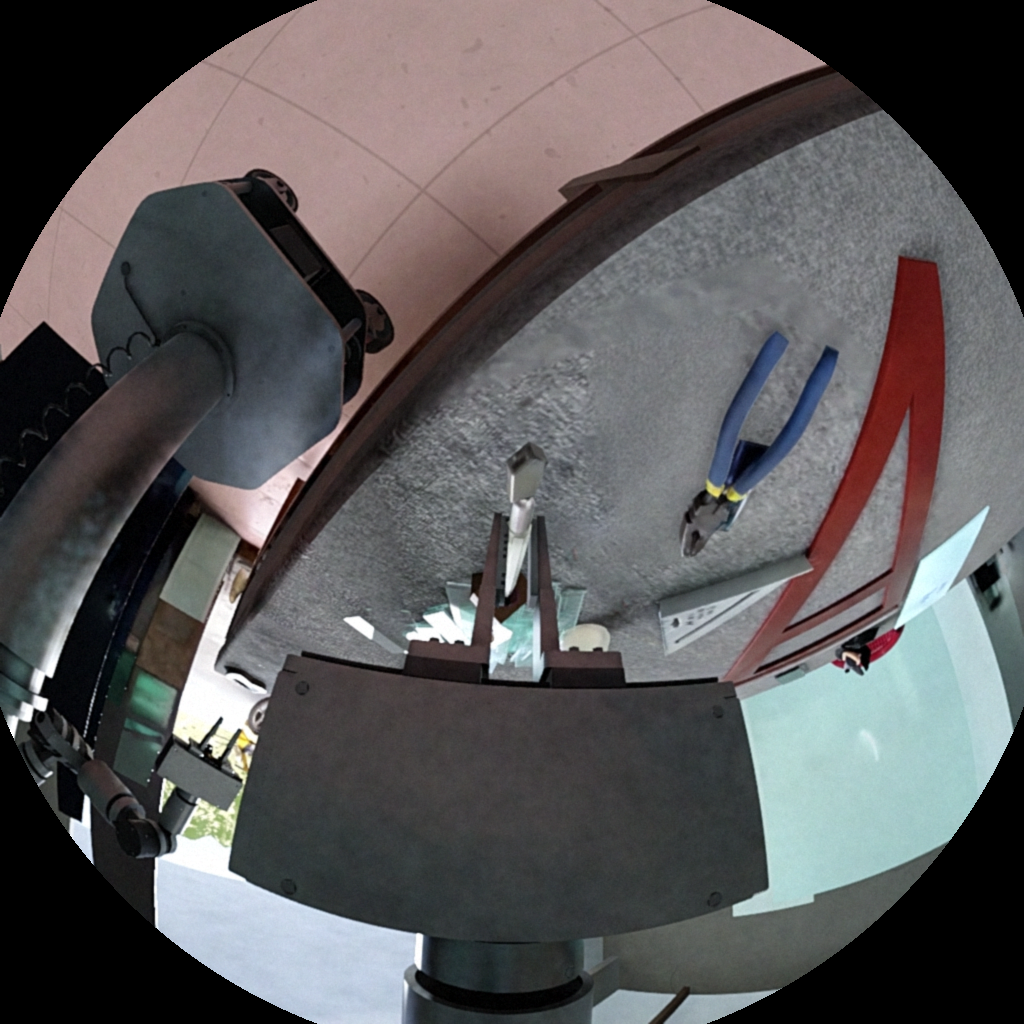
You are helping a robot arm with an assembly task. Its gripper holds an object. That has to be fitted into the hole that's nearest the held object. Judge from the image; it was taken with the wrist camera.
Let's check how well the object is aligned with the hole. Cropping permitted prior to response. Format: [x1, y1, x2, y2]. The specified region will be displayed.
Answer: [450, 540, 550, 640]
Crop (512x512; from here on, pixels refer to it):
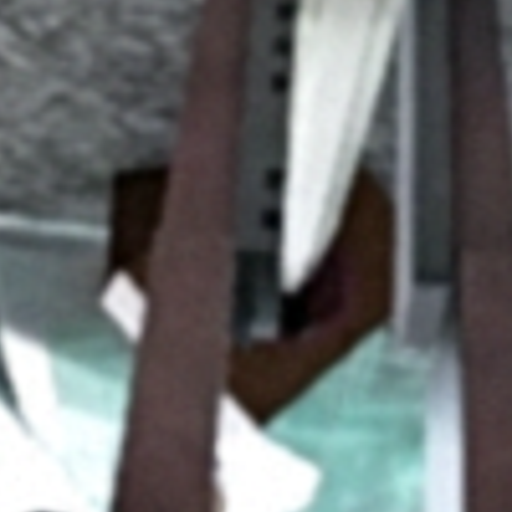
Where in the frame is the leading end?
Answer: (284, 268)
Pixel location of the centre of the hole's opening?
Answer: (293, 284)
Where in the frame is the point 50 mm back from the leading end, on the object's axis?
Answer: (309, 153)
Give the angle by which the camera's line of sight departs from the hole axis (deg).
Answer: 10°
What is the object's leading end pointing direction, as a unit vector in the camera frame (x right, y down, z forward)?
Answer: [-0.07, 0.46, 0.88]
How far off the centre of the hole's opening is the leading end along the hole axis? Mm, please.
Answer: Hard to tell from nearly end-on: about 0 to 16 mm. A look from the side would settle it.
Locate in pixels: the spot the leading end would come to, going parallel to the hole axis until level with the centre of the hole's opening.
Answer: (283, 269)
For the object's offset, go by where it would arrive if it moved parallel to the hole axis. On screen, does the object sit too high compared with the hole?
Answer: Yes
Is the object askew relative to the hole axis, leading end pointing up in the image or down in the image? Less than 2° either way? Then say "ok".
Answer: down
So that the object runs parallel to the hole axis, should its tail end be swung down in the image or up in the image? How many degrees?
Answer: down, 9°
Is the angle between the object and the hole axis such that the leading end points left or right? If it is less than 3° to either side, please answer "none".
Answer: right
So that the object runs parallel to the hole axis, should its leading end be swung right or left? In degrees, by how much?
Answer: left, 5°
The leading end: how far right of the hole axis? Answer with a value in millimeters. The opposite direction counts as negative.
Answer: -1.4
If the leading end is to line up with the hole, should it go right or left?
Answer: right
